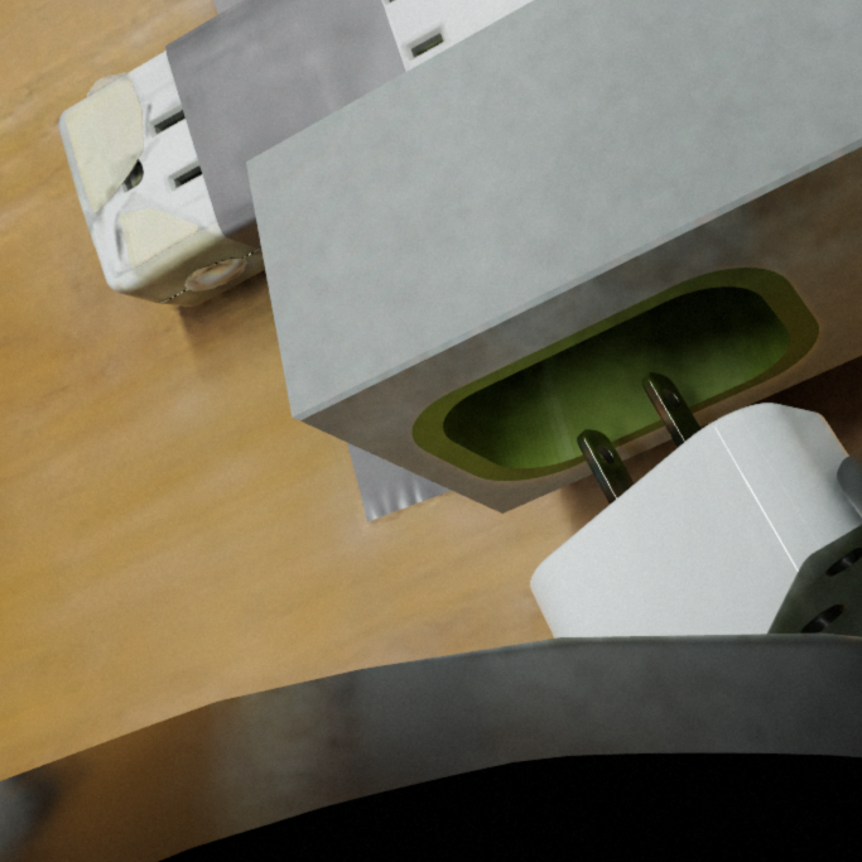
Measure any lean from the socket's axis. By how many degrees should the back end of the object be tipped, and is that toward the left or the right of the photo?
11°, toward the left.
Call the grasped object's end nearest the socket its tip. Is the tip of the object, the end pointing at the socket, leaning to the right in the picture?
No
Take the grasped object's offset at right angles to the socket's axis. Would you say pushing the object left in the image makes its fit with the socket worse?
Yes
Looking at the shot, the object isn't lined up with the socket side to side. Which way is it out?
Left
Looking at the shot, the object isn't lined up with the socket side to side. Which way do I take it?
Right
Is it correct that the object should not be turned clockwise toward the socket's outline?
No
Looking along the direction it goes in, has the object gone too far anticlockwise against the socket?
Yes
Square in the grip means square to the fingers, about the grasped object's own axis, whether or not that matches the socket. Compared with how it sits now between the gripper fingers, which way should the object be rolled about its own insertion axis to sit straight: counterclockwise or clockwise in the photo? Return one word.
clockwise
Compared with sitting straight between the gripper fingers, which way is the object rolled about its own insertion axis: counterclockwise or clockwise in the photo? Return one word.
counterclockwise
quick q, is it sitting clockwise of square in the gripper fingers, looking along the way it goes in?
no
